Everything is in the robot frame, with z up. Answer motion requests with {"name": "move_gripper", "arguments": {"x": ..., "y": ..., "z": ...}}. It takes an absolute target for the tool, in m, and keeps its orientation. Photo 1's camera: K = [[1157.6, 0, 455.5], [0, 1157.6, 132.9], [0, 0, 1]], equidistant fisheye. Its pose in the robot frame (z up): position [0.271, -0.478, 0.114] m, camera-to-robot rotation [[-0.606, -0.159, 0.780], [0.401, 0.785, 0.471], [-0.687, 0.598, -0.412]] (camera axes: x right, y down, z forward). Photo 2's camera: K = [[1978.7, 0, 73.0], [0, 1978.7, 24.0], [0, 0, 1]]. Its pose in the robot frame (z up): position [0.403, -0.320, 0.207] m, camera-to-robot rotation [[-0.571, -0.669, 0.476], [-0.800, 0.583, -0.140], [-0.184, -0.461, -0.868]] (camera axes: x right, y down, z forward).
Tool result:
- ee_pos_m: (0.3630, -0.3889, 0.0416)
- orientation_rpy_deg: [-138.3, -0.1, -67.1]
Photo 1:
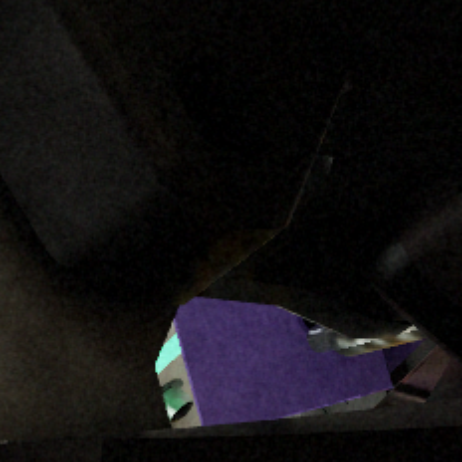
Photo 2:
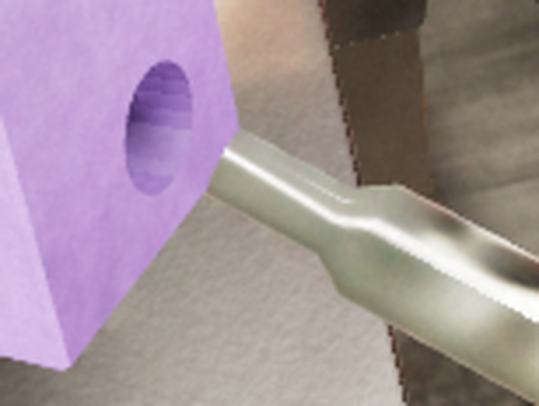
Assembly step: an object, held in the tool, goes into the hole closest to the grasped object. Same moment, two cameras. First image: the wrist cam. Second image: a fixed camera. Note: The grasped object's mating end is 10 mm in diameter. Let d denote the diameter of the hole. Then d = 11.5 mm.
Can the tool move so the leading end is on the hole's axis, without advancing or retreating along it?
{"name": "move_gripper", "arguments": {"x": 0.3642, "y": -0.3925, "z": 0.0379}}

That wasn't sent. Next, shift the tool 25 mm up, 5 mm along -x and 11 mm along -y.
{"name": "move_gripper", "arguments": {"x": 0.3580, "y": -0.3999, "z": 0.0666}}
